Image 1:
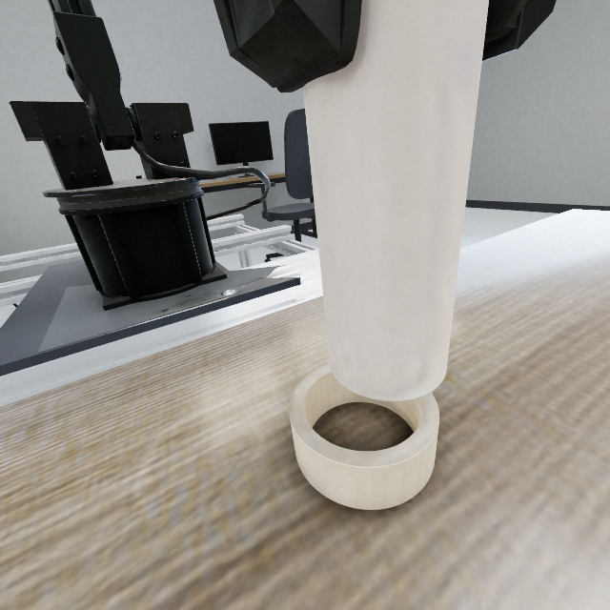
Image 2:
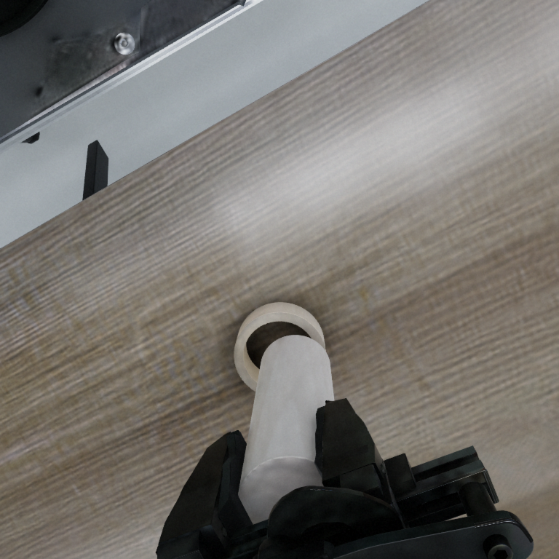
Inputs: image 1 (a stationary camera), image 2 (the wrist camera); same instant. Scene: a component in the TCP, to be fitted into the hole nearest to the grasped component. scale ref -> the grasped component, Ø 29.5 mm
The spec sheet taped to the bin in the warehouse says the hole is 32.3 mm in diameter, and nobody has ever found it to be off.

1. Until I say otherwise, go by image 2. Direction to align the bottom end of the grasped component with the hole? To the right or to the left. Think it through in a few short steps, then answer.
Leading end at [295, 367], hole at [279, 356]
Gap along the axis ≈ 12.5 mm
Pushed straight in, it lands at [295, 356]
Its miss has a component of 15.5 px to the right
Scale that way ≈ 2.25 px/mm
Offset = 15.5 / 2.25 = 6.9 mm
=> left
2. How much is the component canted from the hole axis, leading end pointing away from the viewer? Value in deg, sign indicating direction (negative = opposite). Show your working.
Leading end at [295, 367]
50 mm back along its center line: [293, 426]
If it were straight, that would be at [295, 424]
The difference has a component of 2.5 px away from the viewer
At about 2.67 px/mm, that's 2.5 / 2.67 = 0.9 mm
Its back end leans asin(0.9 / 50) = 1° that way, so its leading end points toward the viewer
=> -1
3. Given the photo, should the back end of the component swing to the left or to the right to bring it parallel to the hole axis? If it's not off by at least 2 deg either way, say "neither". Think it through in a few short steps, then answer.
Leading end at [295, 367]
50 mm back along its center line: [293, 426]
If it were straight, that would be at [295, 424]
The difference has a component of 2.2 px to the left
At about 2.94 px/mm, that's 2.2 / 2.94 = 0.7 mm
Its back end leans asin(0.7 / 50) = 1° that way, so its leading end points to the right
=> neither
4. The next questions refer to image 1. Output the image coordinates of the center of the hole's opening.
[360, 401]
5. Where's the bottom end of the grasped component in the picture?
[385, 361]
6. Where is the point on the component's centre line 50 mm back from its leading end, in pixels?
[386, 152]
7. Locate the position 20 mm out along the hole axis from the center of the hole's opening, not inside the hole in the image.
[359, 341]
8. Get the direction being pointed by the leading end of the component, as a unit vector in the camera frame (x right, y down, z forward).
[0.11, 0.89, 0.44]
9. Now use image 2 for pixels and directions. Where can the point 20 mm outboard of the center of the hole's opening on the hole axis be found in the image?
[278, 374]
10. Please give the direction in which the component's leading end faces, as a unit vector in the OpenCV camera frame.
[0.04, -0.26, 0.96]
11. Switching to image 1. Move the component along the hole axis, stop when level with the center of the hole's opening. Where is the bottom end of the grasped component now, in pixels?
[384, 398]
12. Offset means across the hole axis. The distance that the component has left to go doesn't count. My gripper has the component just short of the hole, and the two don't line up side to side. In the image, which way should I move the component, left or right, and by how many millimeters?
Left, 6.6 mm
